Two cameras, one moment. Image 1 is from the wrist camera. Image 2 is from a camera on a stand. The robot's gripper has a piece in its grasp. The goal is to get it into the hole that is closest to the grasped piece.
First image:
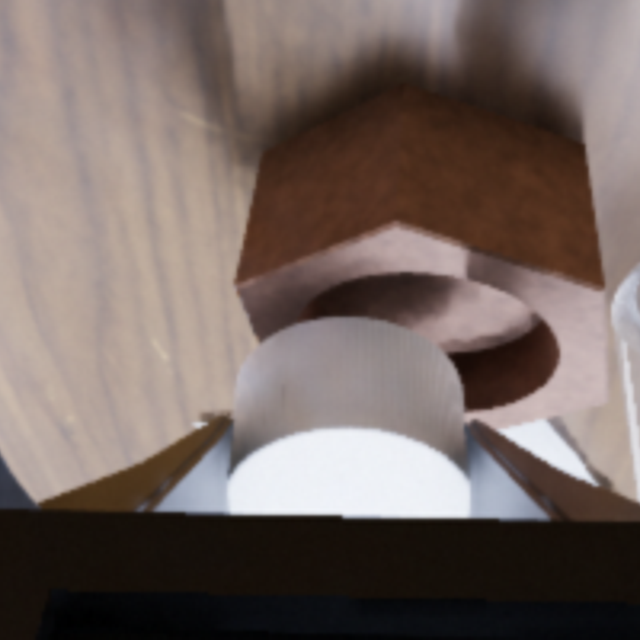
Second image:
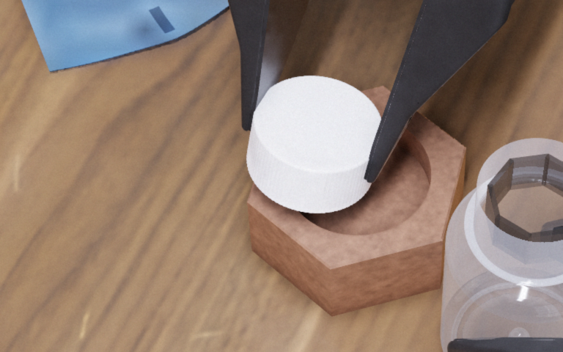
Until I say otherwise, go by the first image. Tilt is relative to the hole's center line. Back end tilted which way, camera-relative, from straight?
Toward the camera.
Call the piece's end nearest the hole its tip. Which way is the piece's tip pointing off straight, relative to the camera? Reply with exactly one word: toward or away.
away
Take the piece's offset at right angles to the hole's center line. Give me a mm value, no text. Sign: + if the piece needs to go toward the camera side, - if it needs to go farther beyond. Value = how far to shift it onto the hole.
6
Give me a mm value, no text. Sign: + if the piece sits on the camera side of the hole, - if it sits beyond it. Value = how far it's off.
-6
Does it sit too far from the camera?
Yes.
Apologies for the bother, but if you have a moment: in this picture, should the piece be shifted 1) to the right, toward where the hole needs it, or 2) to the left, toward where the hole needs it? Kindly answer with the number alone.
1
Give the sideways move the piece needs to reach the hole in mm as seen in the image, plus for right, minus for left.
+12 mm
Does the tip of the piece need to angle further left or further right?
Further right
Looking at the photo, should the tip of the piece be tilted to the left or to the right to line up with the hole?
To the right.
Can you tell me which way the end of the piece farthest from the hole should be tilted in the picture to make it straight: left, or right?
Left
